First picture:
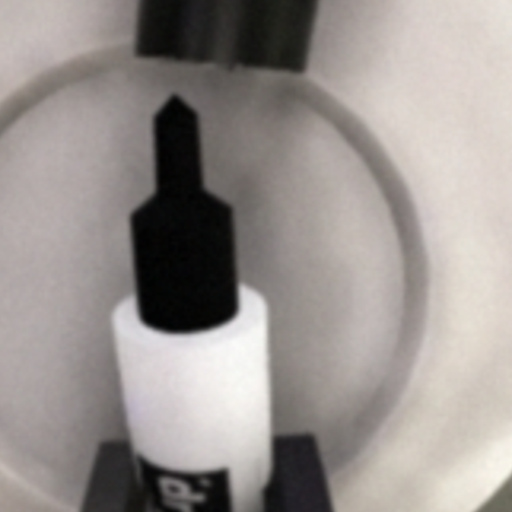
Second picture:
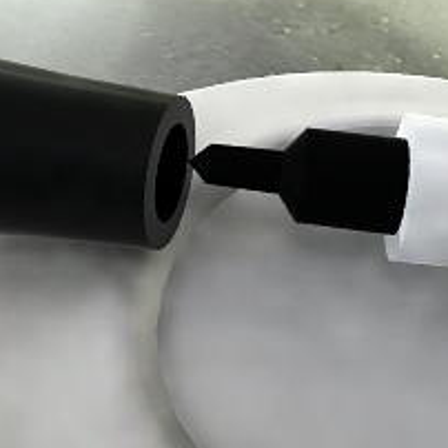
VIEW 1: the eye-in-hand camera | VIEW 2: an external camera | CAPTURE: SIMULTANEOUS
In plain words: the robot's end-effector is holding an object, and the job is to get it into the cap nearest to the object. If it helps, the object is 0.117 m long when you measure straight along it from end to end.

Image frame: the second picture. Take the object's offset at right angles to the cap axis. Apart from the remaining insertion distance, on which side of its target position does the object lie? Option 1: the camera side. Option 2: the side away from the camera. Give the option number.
1

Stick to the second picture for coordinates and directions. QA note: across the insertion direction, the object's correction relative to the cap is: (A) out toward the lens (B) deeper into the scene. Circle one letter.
B

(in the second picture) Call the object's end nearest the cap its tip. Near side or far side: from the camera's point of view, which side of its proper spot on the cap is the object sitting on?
Near side

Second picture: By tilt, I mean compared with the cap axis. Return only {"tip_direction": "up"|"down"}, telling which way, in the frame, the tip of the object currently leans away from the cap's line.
{"tip_direction": "down"}

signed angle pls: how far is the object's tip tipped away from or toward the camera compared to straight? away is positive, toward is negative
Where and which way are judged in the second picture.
-9°

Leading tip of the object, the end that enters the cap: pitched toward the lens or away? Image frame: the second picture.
Toward the lens

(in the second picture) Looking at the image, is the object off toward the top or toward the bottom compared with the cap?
It's off toward the top of the image.

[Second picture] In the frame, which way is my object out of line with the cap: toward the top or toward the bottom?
top

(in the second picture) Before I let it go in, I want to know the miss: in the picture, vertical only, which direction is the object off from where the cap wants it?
Up
